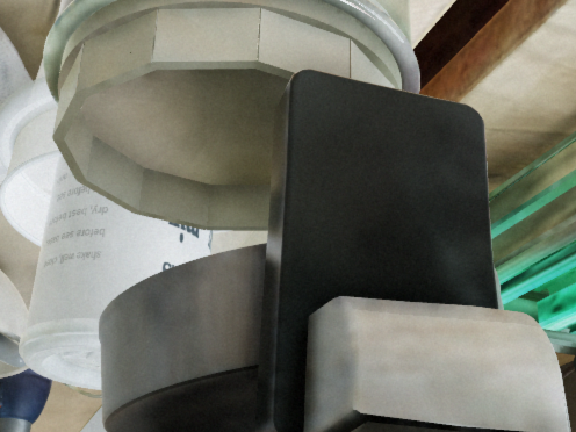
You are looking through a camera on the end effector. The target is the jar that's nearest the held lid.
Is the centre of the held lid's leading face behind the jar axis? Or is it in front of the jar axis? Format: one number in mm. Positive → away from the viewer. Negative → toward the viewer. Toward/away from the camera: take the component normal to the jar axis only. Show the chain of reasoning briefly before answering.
Leading end at (299,313), jar at (227,160)
Gap along the axis ≈ 17.6 mm
Pushed straight on, it lands at (302,190)
Its miss has a component of 26.4 px away from the viewer
Scale that way ≈ 3.62 px/mm
Offset = 26.4 / 3.62 = 7.3 mm
=> 7.3
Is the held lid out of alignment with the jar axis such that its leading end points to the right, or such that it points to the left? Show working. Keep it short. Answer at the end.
Leading end at (299,313)
10 mm back along its center line: (309,392)
If it were straight, that would be at (296,391)
The difference has a component of 12.5 px to the right
At about 8.22 px/mm, that's 12.5 / 8.22 = 1.5 mm
Its tail end leans asin(1.5 / 10) = 9° that way, so its leading end points to the left
=> Left
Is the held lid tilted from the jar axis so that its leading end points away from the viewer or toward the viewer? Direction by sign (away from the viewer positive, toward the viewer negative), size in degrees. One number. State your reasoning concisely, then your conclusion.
If it were straight, the held lid would be seen about 70° from end-on
It's seen about 72° from end-on
Its tail end leans 72 - 70 = 2° away from the viewer, so its leading end points toward the viewer
=> -2
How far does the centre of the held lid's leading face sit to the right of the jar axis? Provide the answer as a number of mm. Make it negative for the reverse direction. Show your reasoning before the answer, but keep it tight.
Leading end at (299,313), jar at (227,160)
Gap along the axis ≈ 17.6 mm
Pushed straight on, it lands at (302,190)
Its miss has a component of 76.6 px to the right
Scale that way ≈ 7.55 px/mm
Offset = 76.6 / 7.55 = 10.1 mm
=> 10.1
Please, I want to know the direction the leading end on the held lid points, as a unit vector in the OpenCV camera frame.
[-0.11, -0.89, 0.43]
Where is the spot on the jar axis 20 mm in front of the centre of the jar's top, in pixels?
(216,307)
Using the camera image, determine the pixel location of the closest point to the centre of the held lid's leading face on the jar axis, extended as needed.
(217,288)
